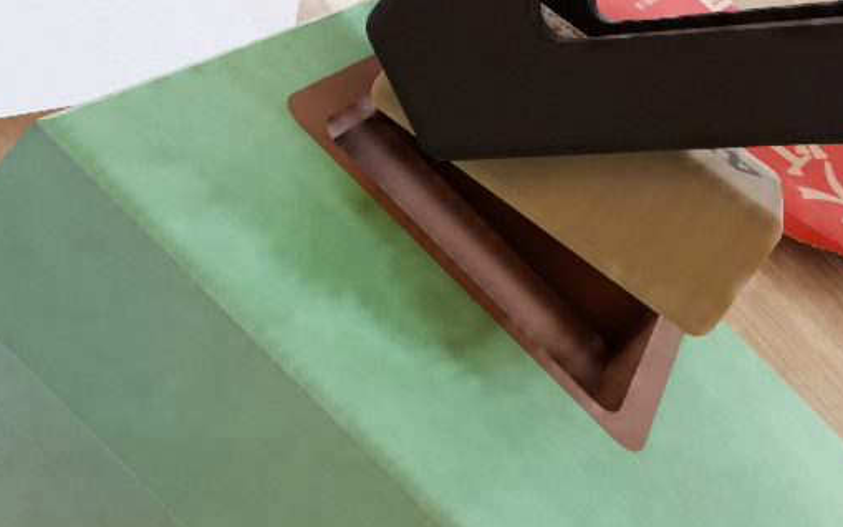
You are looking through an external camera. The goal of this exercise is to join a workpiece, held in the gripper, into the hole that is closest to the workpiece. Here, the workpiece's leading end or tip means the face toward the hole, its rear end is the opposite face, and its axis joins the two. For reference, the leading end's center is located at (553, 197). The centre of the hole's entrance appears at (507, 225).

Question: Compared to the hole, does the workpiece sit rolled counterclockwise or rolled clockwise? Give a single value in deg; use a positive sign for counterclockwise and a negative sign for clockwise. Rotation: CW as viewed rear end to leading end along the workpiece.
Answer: -1

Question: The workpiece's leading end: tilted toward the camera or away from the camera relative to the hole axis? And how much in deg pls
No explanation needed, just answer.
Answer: 8° toward

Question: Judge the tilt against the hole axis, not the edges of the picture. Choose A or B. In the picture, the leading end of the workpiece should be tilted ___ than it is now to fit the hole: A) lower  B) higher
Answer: B

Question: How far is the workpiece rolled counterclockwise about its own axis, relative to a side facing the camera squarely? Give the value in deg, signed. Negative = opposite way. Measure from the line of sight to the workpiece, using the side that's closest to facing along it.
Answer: -2

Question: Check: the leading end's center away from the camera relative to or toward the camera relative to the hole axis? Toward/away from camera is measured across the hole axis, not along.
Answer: Toward

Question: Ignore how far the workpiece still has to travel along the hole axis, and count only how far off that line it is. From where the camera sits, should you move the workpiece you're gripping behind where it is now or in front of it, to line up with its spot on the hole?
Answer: Behind

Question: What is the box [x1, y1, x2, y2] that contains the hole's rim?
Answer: [316, 65, 662, 421]

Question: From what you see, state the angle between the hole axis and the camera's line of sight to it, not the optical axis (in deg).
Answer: 63

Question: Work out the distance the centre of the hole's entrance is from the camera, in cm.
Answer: 12.4 cm

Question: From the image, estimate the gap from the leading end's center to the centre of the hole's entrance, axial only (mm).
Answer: 7.2

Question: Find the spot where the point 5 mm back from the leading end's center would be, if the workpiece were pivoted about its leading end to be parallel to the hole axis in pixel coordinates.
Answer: (587, 164)

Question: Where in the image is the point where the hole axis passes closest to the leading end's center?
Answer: (553, 180)

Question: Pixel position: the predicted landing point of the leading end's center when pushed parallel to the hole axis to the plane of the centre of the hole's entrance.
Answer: (507, 242)
